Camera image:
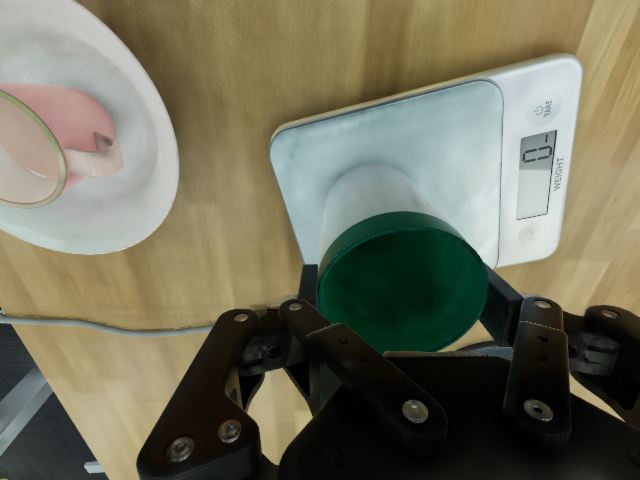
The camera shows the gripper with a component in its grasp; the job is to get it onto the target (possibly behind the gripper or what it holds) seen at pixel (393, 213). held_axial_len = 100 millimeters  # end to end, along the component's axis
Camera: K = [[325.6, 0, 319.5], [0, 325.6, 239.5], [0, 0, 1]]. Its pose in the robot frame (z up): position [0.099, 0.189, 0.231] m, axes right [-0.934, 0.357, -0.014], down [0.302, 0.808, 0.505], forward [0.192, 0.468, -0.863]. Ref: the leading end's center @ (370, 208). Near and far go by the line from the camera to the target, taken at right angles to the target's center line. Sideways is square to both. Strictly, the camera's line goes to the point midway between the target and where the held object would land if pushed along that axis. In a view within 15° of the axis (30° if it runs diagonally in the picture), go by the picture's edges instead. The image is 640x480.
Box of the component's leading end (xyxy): [325, 164, 416, 247]
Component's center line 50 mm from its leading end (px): (382, 245)
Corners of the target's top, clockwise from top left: (260, 135), (506, 71), (499, 276), (318, 309)
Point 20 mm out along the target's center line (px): (398, 227)
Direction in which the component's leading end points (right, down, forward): [0.00, -0.49, 0.87]
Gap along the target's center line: 4.1 mm
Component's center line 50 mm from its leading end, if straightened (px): (381, 246)
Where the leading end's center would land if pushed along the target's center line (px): (370, 206)
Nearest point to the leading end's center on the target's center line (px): (394, 216)

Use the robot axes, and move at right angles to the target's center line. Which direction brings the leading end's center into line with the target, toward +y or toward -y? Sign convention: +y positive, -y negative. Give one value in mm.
11.6

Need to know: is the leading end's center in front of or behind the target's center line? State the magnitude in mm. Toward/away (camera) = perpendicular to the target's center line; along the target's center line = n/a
In front, 12.0 mm

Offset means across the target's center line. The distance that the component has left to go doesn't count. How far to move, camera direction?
12.0 mm away from the camera.

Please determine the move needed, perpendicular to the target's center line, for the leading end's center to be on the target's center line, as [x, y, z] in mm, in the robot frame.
[-14.1, 11.6, 0.0]

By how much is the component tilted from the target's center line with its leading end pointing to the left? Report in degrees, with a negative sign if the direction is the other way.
1

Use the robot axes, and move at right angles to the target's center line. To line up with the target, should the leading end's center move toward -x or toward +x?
-x

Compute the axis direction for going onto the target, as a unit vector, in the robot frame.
[0.00, 0.00, -1.00]

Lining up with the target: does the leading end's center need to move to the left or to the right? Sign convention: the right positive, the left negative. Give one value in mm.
13.8

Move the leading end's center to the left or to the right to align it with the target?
Right

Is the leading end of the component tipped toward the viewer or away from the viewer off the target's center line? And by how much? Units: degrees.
0°
